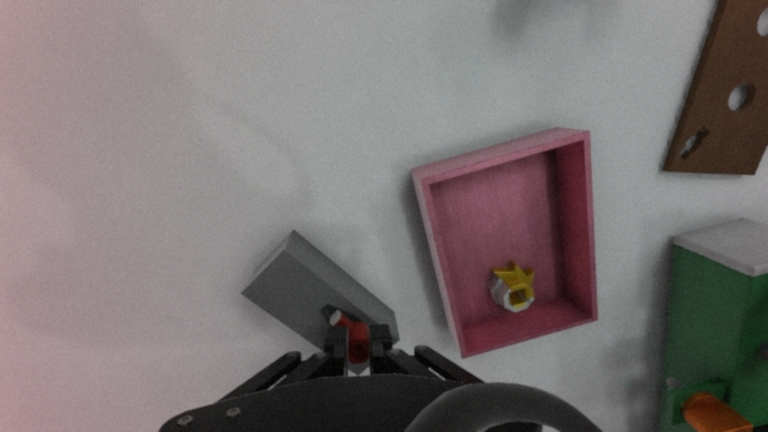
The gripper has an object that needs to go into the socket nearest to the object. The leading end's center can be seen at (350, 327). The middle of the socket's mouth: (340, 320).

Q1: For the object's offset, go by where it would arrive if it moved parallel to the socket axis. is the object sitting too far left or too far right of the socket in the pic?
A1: too far right

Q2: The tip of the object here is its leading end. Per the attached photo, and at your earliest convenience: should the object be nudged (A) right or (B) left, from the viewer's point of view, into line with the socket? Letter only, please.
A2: B

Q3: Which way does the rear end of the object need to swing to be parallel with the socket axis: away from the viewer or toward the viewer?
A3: Away

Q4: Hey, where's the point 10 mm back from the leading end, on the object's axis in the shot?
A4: (350, 339)

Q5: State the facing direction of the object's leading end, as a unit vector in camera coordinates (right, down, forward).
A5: [-0.08, -0.19, 0.98]

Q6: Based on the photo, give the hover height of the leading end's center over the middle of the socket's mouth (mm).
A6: 4 mm

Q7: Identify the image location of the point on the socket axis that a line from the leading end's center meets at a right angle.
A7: (340, 326)
